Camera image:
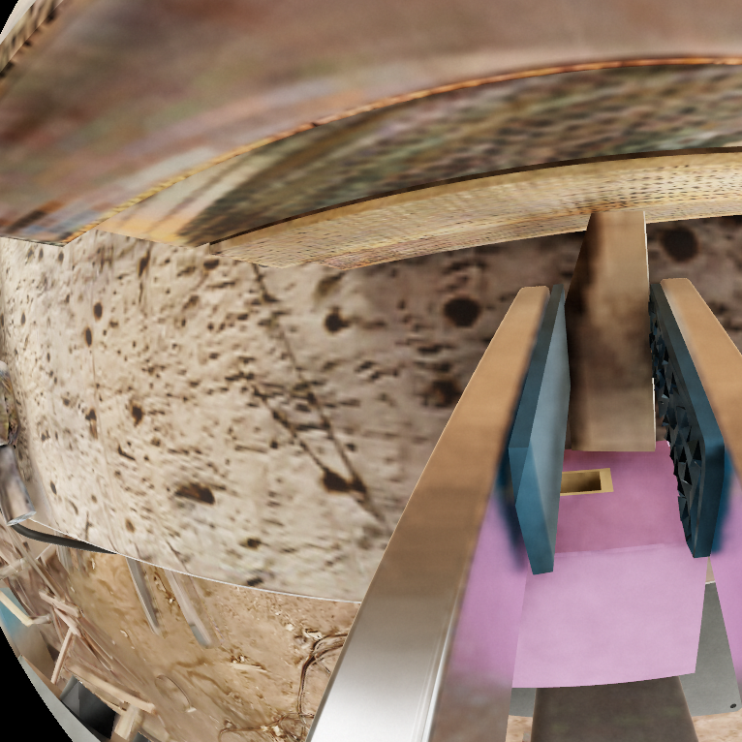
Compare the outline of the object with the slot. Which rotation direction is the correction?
Counterclockwise
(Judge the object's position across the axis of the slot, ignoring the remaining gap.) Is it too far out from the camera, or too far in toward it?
Too far out from the camera, 5 mm.
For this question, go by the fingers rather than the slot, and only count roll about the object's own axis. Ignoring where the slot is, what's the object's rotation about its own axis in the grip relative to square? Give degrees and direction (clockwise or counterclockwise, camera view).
8° clockwise
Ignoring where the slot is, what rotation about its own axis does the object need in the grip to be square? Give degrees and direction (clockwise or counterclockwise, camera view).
8° counterclockwise
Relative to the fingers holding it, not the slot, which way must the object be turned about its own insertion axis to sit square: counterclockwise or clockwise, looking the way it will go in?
Counterclockwise
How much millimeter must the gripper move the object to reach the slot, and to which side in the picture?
14 mm to the left
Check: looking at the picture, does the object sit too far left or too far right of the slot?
Too far right
